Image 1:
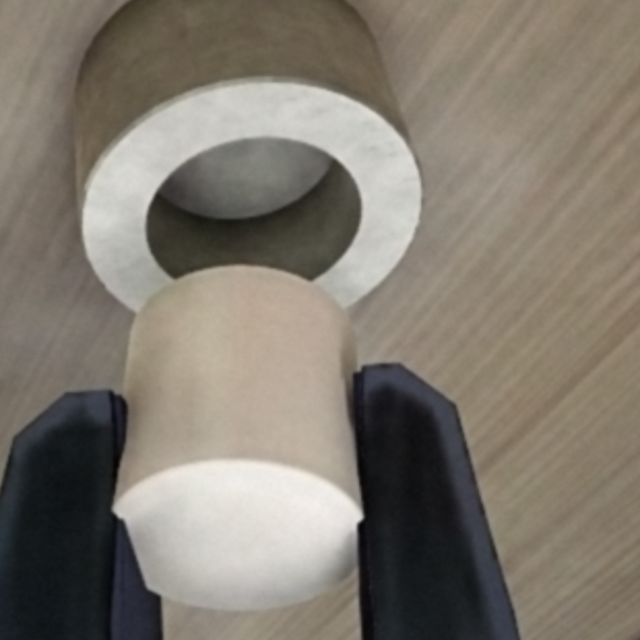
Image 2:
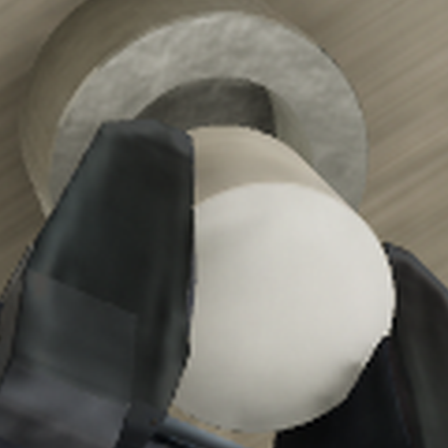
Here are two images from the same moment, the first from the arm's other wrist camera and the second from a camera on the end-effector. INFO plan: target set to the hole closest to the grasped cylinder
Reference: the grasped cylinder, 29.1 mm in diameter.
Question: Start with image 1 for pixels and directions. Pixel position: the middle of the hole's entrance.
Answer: [254, 223]
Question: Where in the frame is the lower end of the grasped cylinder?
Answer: [243, 347]
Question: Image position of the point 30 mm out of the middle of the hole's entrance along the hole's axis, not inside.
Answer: [286, 389]
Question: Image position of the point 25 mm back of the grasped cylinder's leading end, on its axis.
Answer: [238, 507]
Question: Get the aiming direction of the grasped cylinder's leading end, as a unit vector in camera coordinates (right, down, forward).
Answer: [0.00, -0.70, 0.71]
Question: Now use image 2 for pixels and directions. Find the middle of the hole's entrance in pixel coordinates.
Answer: [212, 178]
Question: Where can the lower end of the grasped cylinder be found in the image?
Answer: [218, 234]
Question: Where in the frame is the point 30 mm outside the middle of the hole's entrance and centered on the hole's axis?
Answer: [276, 262]
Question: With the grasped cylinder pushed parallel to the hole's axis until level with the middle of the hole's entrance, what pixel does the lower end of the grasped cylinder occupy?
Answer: [180, 180]
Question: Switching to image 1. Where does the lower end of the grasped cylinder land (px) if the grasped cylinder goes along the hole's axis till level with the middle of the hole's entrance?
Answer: [225, 239]
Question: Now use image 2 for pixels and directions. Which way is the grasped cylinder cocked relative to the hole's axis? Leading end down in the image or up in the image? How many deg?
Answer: down, 7°
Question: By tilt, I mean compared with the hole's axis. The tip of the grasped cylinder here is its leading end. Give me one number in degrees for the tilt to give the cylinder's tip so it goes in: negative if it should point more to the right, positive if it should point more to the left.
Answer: +6°
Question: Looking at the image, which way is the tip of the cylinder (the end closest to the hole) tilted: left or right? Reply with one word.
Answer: right
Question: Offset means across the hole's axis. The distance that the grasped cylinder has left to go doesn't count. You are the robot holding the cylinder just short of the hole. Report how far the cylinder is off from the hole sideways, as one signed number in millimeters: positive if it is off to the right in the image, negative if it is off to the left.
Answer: -5 mm
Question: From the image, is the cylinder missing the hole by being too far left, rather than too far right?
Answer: Yes
